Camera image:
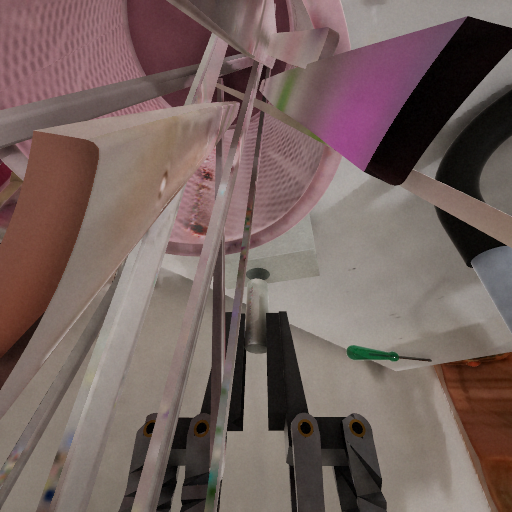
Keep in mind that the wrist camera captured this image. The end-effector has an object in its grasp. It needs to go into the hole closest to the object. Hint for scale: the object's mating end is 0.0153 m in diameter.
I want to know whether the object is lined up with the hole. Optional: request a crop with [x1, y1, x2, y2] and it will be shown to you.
[150, 220, 300, 370]
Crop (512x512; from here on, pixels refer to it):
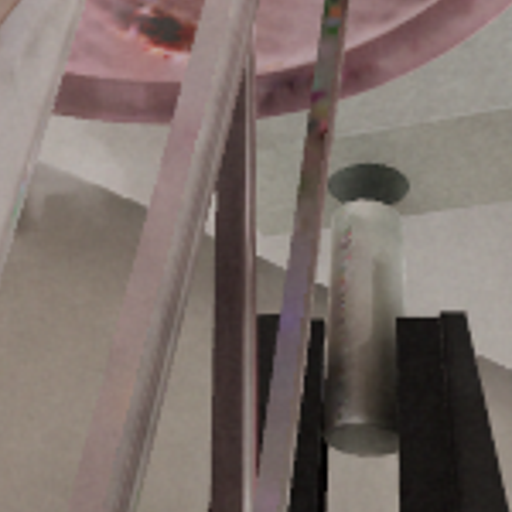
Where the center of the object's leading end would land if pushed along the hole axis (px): (367, 186)
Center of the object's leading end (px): (367, 216)
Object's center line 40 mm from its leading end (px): (362, 401)

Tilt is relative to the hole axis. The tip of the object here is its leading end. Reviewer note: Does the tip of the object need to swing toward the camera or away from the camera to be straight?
The tip needs to swing 4° toward the camera.

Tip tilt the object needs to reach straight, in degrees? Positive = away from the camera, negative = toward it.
-4°
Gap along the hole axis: 7 mm
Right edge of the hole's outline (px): (409, 187)
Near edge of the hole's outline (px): (368, 162)

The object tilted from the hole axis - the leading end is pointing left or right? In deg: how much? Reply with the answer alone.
Right, 1°
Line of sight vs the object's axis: 54°

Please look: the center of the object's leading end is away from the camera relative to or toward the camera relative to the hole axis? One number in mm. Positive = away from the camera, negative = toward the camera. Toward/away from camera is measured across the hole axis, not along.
0
